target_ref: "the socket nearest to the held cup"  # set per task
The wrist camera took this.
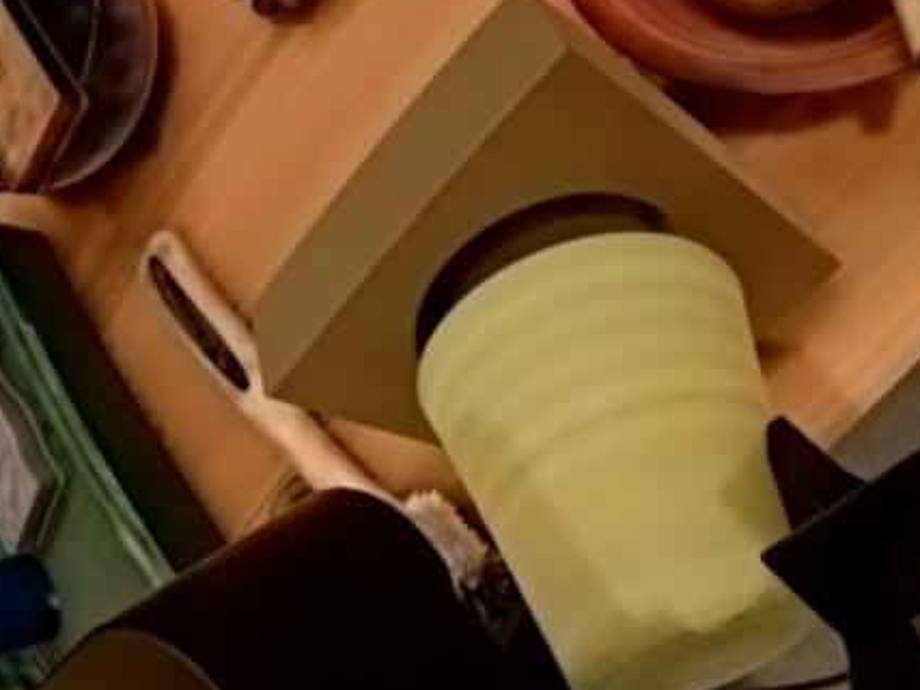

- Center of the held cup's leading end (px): (584, 356)
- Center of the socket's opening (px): (557, 310)
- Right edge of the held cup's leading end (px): (740, 291)
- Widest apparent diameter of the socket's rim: 290 px
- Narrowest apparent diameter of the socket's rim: 191 px
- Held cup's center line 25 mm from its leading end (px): (618, 443)
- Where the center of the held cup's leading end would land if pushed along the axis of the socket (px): (538, 262)

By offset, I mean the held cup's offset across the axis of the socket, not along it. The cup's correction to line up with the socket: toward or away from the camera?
Away

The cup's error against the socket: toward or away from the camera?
Toward

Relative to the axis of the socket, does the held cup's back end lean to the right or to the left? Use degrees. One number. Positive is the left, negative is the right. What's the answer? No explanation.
4.5

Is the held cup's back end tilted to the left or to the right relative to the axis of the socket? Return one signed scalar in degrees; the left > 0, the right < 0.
4.5

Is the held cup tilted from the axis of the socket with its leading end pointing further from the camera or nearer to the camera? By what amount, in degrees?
Nearer, 0.9°
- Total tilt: 4.6°
